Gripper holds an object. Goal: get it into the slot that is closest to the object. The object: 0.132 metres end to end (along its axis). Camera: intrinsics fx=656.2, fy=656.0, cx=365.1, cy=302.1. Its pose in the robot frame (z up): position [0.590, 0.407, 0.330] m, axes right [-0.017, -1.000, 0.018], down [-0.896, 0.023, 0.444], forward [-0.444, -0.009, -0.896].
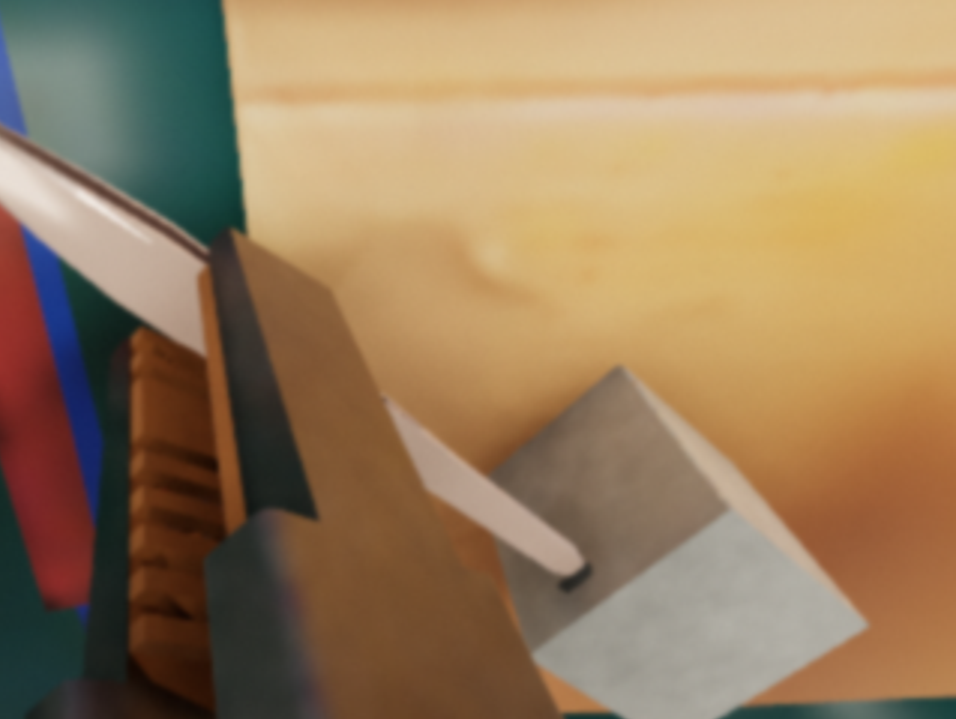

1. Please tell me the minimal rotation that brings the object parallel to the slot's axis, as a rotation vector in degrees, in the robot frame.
[-2, 2, 2]
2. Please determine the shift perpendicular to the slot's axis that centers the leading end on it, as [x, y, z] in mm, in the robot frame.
[-1.0, 0.9, 0.8]
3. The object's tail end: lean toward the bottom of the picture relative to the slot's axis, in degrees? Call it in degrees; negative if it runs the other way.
0
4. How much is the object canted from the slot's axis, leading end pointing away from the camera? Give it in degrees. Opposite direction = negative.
+3
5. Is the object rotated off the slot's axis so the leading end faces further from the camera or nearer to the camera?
further
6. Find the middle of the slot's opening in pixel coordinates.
(575, 579)
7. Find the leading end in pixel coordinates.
(574, 566)
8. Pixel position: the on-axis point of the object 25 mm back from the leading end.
(471, 493)
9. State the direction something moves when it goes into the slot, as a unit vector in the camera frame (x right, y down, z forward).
[0.75, 0.59, 0.31]
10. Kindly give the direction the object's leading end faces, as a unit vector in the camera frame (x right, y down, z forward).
[0.73, 0.58, 0.36]
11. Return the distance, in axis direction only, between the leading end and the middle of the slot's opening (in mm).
1.4
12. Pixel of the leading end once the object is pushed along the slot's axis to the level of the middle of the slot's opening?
(579, 570)
